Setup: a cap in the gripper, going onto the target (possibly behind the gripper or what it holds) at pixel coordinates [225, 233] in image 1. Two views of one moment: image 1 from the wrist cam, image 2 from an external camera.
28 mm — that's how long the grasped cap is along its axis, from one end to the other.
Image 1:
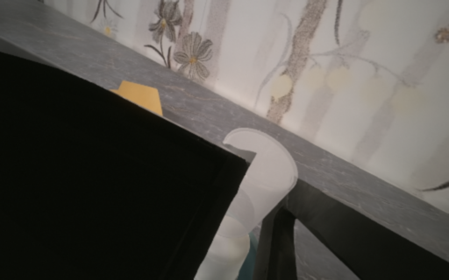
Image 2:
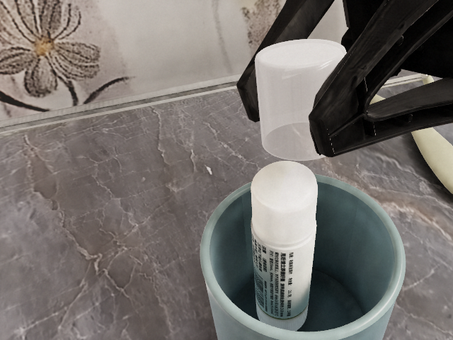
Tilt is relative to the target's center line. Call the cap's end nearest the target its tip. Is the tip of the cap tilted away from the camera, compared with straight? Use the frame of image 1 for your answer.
Yes

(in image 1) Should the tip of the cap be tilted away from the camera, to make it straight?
No

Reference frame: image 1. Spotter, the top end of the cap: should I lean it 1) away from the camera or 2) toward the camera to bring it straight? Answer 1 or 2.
1

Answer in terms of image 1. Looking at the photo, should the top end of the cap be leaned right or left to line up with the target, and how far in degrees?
Left, 12°

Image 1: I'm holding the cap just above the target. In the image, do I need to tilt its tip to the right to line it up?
Yes

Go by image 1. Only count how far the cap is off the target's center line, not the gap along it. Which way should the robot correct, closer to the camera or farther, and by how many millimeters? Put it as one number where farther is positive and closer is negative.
+2.7 mm

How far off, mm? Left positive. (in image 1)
4.0 mm

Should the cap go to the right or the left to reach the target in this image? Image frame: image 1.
The right

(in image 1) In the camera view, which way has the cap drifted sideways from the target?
To the left
